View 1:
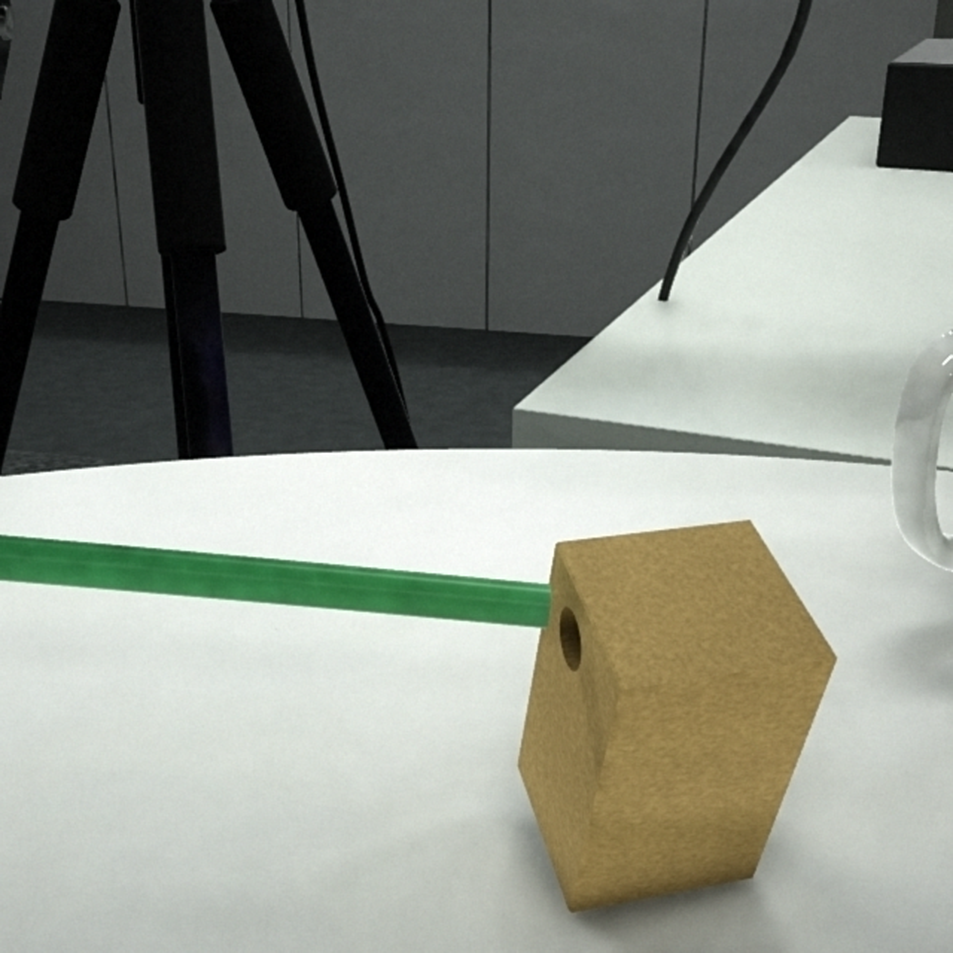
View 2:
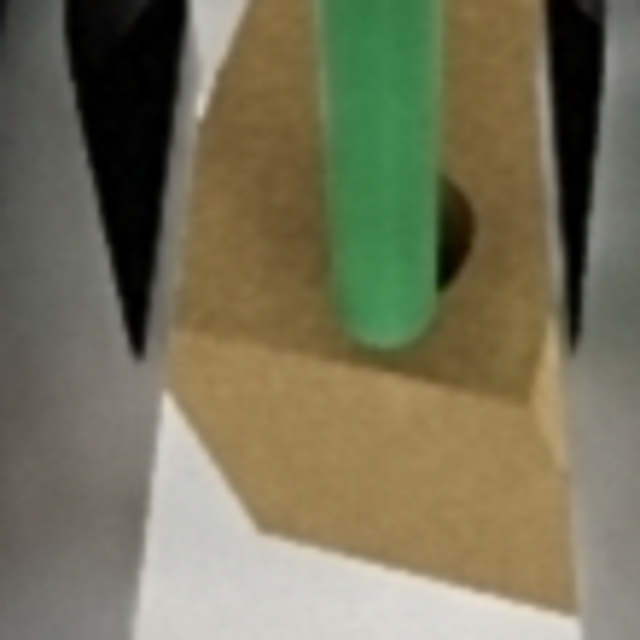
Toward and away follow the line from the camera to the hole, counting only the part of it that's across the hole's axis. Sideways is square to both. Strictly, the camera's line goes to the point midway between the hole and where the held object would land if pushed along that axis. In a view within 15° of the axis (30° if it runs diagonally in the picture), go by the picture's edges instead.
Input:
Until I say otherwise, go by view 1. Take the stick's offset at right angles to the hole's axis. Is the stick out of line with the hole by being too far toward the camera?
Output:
Yes
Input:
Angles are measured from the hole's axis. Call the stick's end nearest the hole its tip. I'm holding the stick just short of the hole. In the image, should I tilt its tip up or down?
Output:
Up
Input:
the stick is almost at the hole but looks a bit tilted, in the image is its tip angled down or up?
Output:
its tip is angled down.
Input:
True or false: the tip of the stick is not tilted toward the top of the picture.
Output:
True
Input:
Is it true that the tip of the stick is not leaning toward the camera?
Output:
No
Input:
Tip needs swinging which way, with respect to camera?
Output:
Away from the camera.
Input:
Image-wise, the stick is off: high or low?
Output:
High
